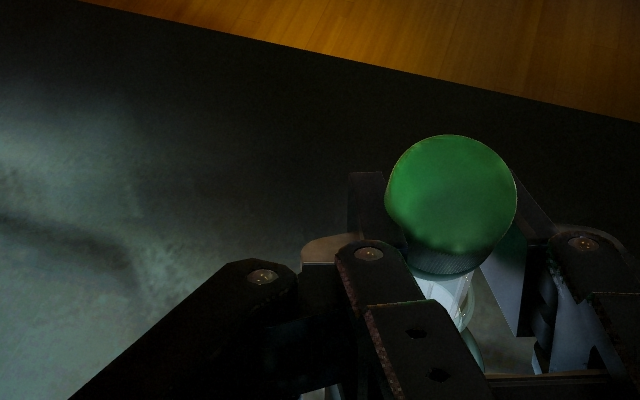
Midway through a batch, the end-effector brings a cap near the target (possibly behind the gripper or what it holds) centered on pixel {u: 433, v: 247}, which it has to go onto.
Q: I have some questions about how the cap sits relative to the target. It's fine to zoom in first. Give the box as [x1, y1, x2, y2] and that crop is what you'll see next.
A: [350, 110, 580, 340]
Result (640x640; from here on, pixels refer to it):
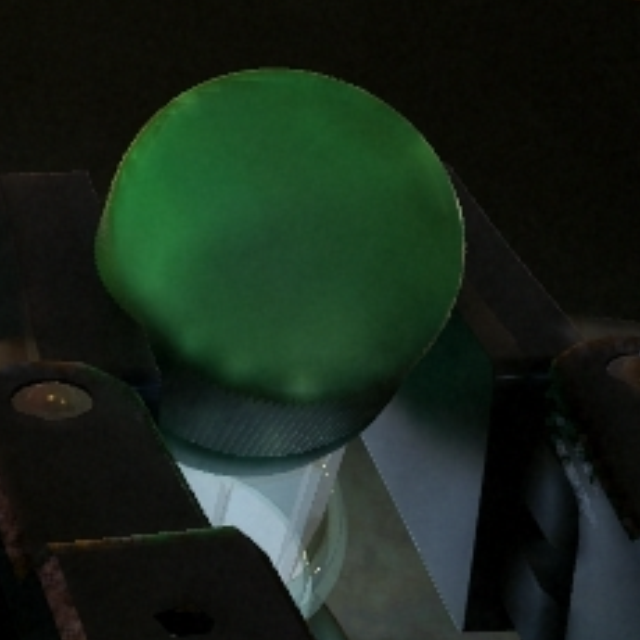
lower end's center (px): [235, 326]
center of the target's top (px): [232, 383]
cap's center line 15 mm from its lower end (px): [269, 263]
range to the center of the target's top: 16.7 cm
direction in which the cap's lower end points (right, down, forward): [-0.02, 0.34, 0.94]
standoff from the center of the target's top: 5.6 mm
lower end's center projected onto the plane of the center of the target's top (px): [226, 365]

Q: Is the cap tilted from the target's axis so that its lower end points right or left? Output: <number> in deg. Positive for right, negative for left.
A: -5

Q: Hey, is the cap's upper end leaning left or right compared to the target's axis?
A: right

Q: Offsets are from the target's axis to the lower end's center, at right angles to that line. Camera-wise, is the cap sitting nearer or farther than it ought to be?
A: farther

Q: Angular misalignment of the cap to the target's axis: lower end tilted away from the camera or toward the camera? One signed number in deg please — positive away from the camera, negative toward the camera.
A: 17

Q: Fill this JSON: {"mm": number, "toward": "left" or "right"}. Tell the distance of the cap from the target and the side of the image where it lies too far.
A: {"mm": 0.7, "toward": "left"}
